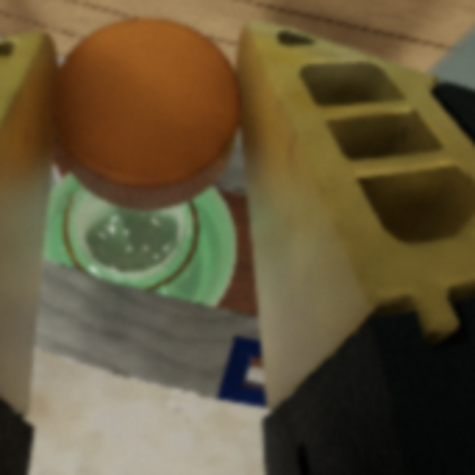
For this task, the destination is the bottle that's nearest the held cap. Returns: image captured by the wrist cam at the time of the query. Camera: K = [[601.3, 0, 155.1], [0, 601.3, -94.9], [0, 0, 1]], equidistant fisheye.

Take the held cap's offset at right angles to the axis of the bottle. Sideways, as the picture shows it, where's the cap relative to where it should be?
Too far right

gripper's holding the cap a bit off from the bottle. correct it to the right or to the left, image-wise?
to the left

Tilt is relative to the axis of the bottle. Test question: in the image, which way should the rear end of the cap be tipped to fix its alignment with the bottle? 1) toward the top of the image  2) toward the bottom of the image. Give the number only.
2

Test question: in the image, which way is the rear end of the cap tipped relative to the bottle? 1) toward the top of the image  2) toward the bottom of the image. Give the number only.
1

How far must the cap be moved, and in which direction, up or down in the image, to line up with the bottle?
13 mm down

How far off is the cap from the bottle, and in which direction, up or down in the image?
13 mm up

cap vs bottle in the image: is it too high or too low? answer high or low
high
